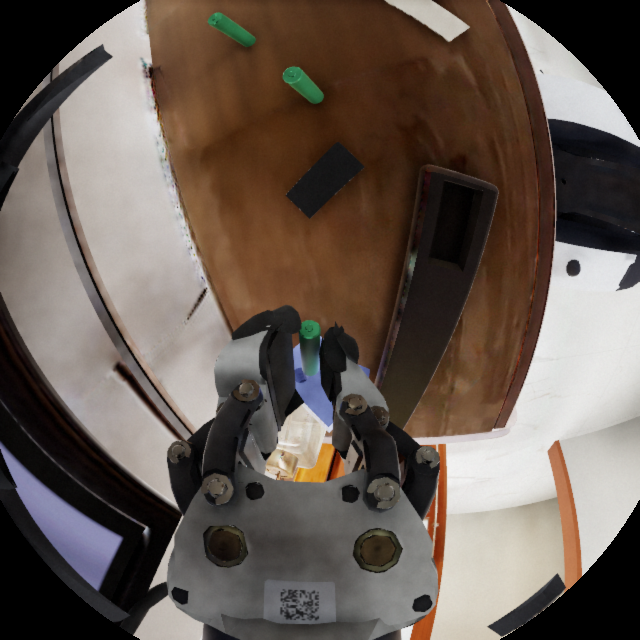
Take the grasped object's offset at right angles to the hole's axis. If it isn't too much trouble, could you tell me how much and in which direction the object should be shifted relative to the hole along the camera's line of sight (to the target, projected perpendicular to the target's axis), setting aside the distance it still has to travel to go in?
4 mm away from the camera
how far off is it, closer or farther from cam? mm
closer, 4 mm
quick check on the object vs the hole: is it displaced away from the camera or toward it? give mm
toward the camera, 4 mm
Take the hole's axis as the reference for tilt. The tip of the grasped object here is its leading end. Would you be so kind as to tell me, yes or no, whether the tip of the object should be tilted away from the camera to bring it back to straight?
Yes
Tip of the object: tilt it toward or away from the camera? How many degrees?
Away, 3°
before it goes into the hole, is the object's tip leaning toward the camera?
yes
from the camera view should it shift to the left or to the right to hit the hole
to the left
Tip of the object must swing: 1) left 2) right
2
